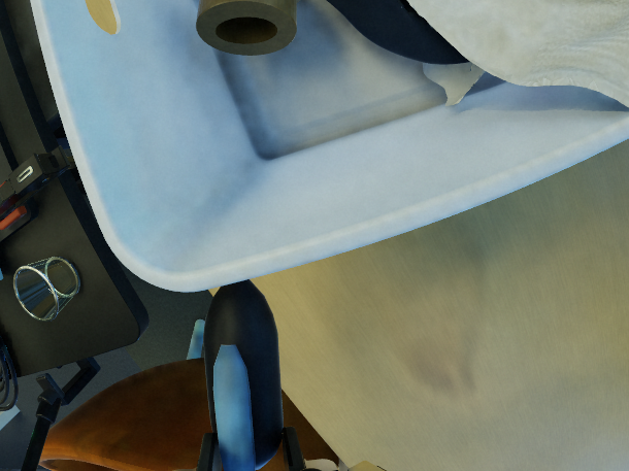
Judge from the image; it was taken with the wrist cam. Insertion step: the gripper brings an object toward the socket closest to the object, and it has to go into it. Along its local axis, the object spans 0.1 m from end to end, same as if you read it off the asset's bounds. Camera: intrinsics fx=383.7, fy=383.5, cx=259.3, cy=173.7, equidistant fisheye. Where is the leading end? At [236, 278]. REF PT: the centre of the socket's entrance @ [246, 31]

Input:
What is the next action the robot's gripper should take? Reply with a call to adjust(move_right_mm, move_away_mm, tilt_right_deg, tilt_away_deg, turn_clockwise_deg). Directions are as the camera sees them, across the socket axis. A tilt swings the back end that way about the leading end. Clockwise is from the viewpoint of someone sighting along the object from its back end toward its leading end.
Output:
adjust(-1.7, -3.0, -6, 0, 0)

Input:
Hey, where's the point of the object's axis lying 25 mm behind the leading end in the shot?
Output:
[240, 333]

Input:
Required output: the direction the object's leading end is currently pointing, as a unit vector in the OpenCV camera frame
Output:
[-0.06, -0.98, 0.21]

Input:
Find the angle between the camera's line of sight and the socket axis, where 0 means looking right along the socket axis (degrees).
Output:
56°

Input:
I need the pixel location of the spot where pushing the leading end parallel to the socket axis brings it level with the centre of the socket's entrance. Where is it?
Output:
[249, 34]

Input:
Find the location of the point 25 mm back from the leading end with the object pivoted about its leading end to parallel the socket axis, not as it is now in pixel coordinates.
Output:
[234, 333]

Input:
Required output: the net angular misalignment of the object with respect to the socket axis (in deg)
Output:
6°
